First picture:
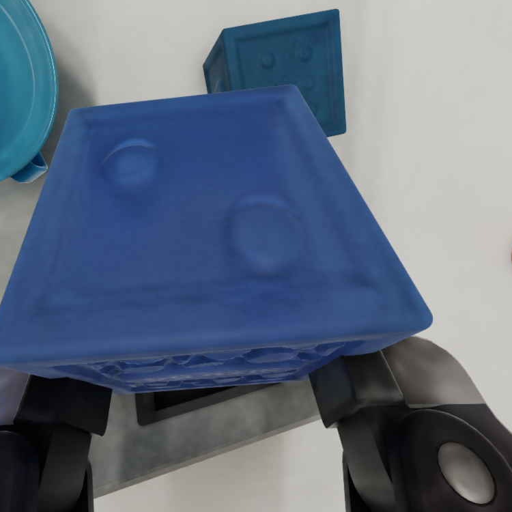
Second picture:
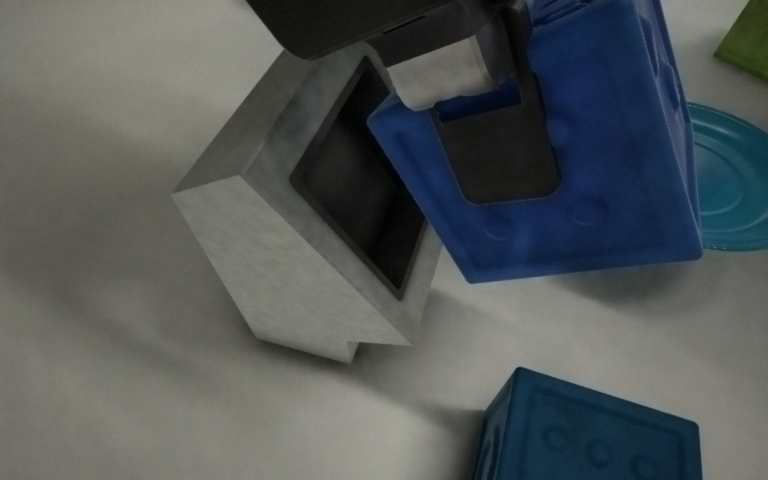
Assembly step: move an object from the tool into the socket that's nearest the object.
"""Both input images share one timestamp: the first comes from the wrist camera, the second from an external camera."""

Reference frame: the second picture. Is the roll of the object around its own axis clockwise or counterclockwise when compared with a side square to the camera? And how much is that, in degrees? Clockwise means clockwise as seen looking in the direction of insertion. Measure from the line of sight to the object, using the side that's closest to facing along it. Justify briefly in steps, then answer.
Across its leading end, its midline runs from (406, 72) to (492, 226)
Square to the camera, that would run from (426, 63) to (479, 244)
So it's rolled about 25° counterclockwise
Final answer: 25° counterclockwise
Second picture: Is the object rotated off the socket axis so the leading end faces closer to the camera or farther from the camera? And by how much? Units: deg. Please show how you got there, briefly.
If it were straight, the object would be seen about 65° from end-on
It's seen about 61° from end-on
Its rear end leans 65 - 61 = 4° closer to the camera, so its leading end points farther from the camera
Final answer: 4° farther
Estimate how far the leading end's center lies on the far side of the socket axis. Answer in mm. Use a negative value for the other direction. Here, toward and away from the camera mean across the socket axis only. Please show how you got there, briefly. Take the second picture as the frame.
The second picture: leading end at (453, 156), socket at (383, 179)
The first picture: leading end at (203, 291), socket at (201, 315)
Let g be the gap along the axis, d the offset away from the second picture's camera, and s the offset downward in the second picture
s ≈ -2.5 mm
In the second picture it looks 21.1 mm out along the axis: 0.82 g + 0.57 d + 0.01 s = 21.1
In the first picture it looks 2.3 mm across the axis (right is positive): -0.84 d + 0.55 s = 2.3
Solving: g = 28.8 mm, d = -4.4 mm
Final answer: -4.4
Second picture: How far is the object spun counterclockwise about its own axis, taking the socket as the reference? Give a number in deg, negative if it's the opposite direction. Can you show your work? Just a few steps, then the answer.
Across its leading end, its midline runs from (406, 72) to (492, 226)
Matched to the socket, that would run from (400, 82) to (495, 215)
So it's rolled about 11° clockwise
Final answer: -11
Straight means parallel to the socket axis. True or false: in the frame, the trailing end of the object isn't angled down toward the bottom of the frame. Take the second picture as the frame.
True
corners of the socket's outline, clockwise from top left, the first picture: (130, 277), (239, 246), (296, 367), (145, 416)
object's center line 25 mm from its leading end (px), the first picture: (199, 254)
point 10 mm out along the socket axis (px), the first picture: (199, 305)
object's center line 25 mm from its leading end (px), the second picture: (538, 129)
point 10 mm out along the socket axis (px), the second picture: (408, 174)
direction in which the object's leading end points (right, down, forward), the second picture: [-0.75, 0.15, 0.65]
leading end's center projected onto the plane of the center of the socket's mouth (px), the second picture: (374, 174)
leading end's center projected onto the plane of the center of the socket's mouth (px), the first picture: (209, 325)
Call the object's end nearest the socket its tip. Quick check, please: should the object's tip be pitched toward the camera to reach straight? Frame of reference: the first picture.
Yes
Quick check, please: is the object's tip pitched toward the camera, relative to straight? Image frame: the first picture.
No
